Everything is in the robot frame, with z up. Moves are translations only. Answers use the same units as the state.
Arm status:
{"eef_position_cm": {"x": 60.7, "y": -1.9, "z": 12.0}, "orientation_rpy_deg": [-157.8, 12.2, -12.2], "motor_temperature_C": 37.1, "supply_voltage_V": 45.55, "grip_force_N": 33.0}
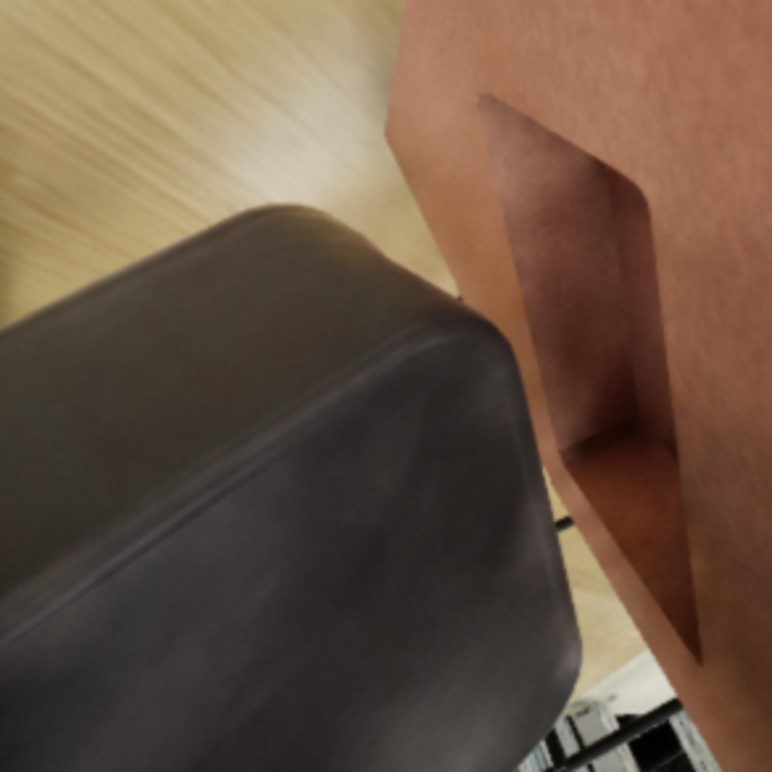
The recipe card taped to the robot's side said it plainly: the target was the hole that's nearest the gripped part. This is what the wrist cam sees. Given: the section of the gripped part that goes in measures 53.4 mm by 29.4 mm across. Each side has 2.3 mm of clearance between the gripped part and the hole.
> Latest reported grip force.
33.0 N
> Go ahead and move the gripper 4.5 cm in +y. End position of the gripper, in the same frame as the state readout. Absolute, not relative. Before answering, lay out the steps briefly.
Now at {"x": 60.7, "y": -1.9, "z": 12.0}
Move by {"x": 0.0, "y": 4.5, "z": 0.0}
x: 60.7 + 0.0 = 60.7
y: -1.9 + 4.5 = 2.6
z: 12.0 + 0.0 = 12.0
=> {"x": 60.7, "y": 2.6, "z": 12.0}
